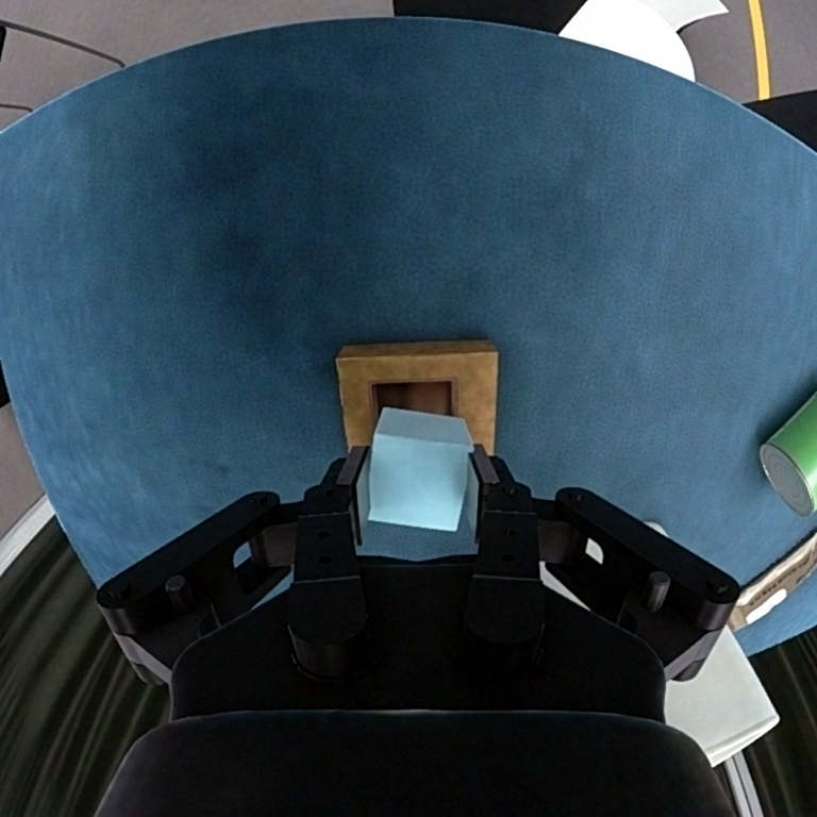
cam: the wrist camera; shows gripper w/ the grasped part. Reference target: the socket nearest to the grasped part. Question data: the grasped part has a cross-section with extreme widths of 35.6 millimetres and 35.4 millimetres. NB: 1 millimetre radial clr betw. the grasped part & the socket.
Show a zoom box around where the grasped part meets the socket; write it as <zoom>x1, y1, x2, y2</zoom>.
<zoom>320, 320, 540, 540</zoom>
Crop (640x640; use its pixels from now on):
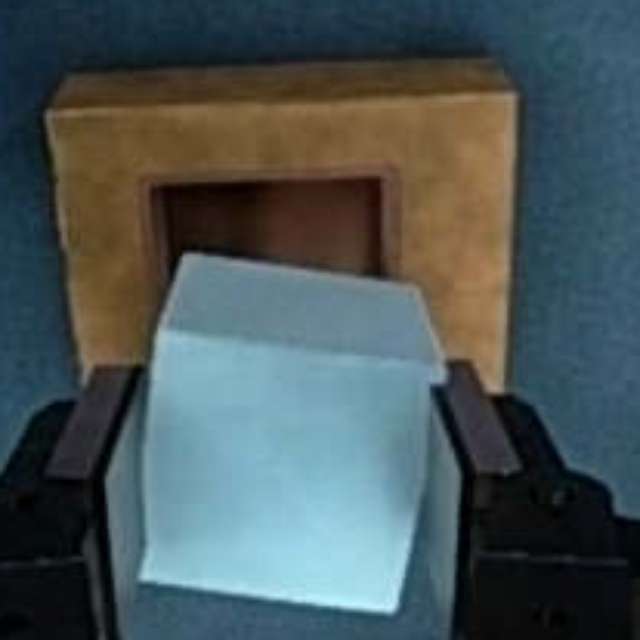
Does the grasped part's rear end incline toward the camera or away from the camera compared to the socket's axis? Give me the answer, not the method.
toward
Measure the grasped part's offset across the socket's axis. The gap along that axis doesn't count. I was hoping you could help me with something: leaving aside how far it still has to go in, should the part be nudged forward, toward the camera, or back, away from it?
forward
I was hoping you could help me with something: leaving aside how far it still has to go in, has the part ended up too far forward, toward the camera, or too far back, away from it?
back
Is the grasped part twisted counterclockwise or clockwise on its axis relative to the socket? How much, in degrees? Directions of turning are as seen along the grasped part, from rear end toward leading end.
clockwise, 10.5°
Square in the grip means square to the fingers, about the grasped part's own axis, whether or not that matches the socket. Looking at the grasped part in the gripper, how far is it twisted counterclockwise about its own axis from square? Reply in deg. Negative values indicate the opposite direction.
-9.2
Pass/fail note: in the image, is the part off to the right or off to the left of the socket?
Off to the right
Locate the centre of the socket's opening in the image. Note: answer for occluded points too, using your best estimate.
(273, 287)
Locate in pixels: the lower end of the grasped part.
(284, 377)
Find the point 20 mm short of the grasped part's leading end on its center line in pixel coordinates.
(283, 428)
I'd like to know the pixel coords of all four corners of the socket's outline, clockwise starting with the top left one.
(148, 184), (389, 175), (389, 381), (168, 388)
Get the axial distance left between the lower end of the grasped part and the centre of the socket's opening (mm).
14.6 mm
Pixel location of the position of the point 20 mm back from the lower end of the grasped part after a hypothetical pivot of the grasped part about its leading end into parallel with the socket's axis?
(285, 452)
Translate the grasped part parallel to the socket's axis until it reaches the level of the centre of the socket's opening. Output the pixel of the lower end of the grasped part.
(284, 330)
